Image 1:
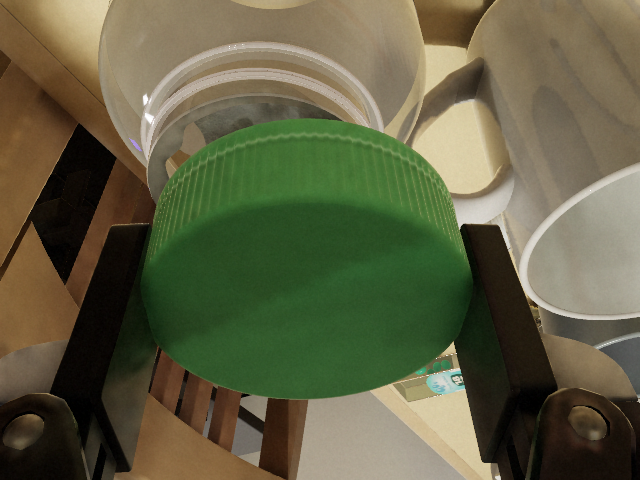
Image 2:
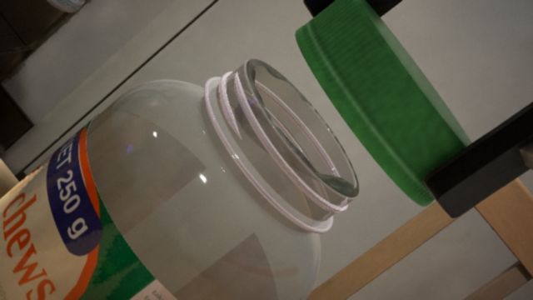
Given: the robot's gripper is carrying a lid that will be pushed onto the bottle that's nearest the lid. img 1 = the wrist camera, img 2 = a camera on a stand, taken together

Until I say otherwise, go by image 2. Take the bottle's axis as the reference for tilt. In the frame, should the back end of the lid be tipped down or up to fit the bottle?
up

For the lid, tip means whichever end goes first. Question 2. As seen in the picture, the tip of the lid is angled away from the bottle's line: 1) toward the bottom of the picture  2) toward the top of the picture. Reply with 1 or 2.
2

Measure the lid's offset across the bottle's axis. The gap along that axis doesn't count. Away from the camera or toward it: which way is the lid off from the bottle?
toward

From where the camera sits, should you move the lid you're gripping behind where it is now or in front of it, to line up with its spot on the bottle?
Behind

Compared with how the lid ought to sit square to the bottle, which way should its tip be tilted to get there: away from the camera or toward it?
Away from the camera

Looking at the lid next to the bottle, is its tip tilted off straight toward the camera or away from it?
Its tip is tilted off toward the camera.

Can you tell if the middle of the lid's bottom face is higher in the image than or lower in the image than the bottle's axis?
Lower

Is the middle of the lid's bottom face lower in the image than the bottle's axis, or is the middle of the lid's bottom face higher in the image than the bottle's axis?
Lower

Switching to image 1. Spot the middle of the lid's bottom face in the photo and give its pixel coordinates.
(306, 241)

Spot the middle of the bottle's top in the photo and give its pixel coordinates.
(263, 187)

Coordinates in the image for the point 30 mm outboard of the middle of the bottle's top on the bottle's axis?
(261, 306)

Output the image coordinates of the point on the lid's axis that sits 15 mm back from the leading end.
(307, 300)

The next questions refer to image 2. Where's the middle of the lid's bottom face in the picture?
(361, 117)

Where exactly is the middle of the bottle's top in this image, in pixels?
(304, 127)

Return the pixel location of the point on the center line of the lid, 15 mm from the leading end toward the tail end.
(406, 84)

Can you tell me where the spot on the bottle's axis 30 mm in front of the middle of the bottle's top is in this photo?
(388, 60)

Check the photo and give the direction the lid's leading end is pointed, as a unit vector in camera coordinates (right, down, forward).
[-0.78, 0.58, 0.22]

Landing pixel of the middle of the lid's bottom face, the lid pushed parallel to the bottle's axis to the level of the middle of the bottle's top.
(318, 151)

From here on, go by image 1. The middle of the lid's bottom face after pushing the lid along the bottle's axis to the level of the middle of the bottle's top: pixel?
(303, 186)
